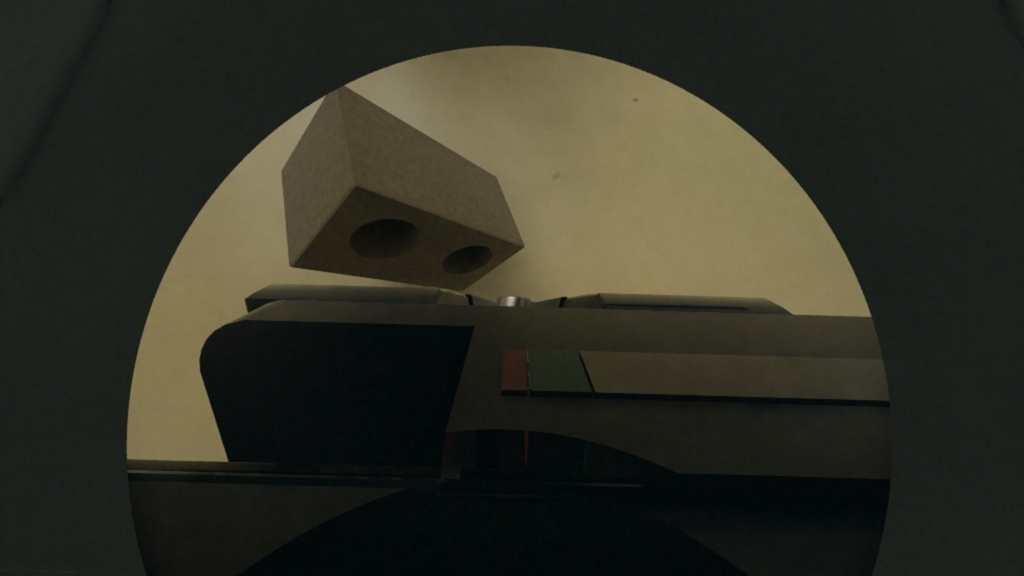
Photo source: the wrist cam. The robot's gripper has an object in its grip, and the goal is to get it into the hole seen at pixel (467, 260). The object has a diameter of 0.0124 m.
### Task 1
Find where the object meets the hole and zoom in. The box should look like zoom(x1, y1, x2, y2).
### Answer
zoom(400, 180, 600, 380)
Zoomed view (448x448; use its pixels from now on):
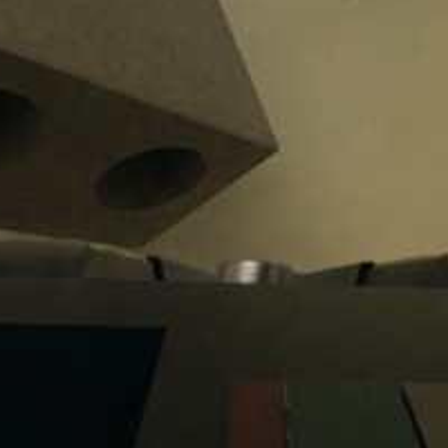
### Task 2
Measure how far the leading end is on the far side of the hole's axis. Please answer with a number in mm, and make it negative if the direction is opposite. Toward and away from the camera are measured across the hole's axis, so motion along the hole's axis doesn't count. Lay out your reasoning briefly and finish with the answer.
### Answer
Leading end at (254, 265), hole at (151, 180)
Gap along the axis ≈ 13.6 mm
Pushed straight in, it lands at (227, 191)
Its miss has a component of 34.6 px to the far side
Scale that way ≈ 2.96 px/mm
Offset = 34.6 / 2.96 = 11.7 mm
Final answer: 11.7
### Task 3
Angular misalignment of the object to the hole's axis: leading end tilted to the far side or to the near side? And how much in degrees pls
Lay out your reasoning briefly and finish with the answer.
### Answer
If it were straight, the object would be seen about 70° from end-on
It's seen about 83° from end-on
Its back end leans 83 - 70 = 13° to the far side, so its leading end points to the near side
Final answer: Near side, 13 deg
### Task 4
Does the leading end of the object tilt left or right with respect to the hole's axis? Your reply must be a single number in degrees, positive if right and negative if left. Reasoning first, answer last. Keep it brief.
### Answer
Leading end at (254, 265)
10 mm back along its center line: (253, 329)
If it were straight, that would be at (276, 324)
The difference has a component of 23.3 px left
At about 6.58 px/mm, that's 23.3 / 6.58 = 3.5 mm
Its back end leans asin(3.5 / 10) = 20° that way, so its leading end points right
Final answer: 20
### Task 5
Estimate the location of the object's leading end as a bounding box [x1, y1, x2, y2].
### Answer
[214, 259, 294, 270]
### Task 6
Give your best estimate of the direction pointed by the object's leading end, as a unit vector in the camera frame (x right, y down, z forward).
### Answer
[0.02, -0.99, 0.16]
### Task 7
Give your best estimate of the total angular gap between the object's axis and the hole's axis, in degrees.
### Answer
24 deg
